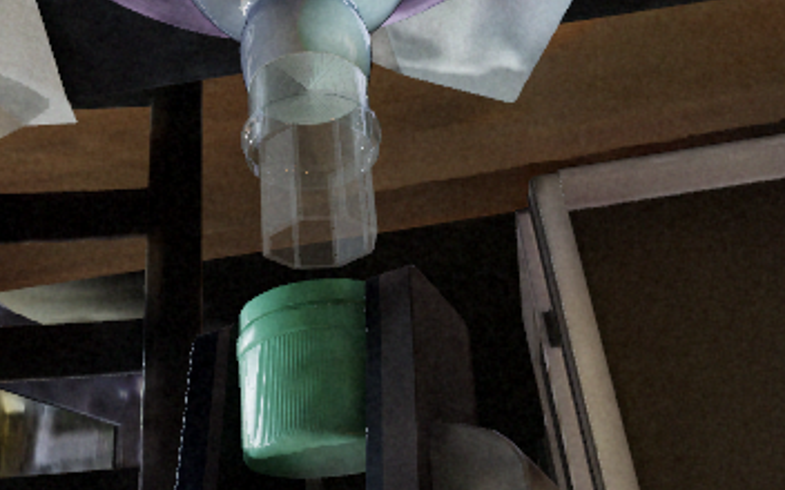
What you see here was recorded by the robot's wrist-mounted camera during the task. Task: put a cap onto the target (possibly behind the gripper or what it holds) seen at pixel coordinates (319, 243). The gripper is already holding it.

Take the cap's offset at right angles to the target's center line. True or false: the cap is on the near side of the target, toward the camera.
True

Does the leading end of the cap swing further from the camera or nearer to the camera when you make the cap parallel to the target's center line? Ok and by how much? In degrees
nearer, 0.1°

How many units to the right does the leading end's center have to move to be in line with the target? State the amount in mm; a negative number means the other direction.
0.6

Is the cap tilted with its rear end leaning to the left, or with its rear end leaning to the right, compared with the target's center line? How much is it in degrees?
right, 0.5°

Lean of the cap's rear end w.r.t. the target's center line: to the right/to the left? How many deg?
right, 0.5°

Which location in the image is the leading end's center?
(320, 312)

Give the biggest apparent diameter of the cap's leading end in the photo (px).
160 px

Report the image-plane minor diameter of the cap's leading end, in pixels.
62 px

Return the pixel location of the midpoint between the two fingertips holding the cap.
(332, 325)

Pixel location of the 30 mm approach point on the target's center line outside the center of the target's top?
(331, 419)

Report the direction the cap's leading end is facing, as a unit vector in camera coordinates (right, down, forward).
[-0.11, -0.86, 0.50]

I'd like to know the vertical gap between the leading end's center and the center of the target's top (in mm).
14.5 mm

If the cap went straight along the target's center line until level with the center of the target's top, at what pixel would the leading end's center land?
(315, 230)
